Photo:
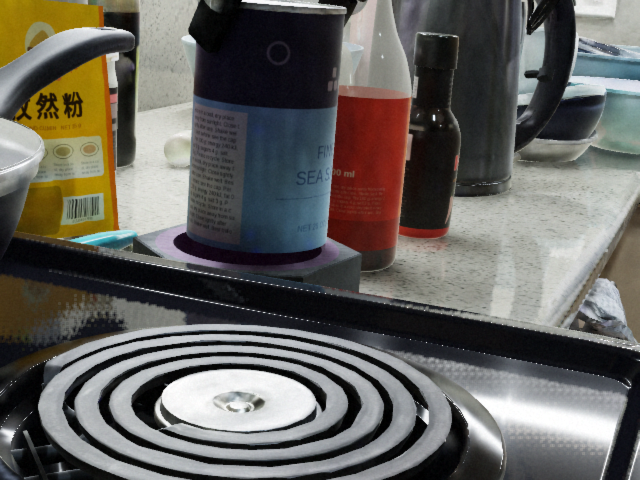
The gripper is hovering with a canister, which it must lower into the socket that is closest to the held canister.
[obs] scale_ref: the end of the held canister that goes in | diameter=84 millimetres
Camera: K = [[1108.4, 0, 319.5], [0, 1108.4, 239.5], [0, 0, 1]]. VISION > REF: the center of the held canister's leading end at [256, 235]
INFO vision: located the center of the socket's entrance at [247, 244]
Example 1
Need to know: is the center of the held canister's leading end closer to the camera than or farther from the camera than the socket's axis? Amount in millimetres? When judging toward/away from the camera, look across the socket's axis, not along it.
Hard to tell from this view: probably between 4.0 mm closer and 6.0 mm farther. I'd look again from closer, or from another side.

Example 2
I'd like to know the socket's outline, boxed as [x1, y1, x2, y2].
[173, 226, 321, 265]

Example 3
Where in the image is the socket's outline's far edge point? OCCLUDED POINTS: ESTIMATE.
[249, 227]

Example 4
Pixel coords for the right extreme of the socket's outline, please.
[321, 249]

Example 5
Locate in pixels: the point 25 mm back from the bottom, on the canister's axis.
[259, 194]

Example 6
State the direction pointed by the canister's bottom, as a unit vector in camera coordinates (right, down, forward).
[-0.07, 0.97, 0.24]

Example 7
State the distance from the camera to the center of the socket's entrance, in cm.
66.4 cm

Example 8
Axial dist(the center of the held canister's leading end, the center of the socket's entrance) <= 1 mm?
no

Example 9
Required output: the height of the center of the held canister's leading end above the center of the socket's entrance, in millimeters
5.8

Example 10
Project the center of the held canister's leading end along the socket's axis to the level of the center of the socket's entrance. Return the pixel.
[256, 244]
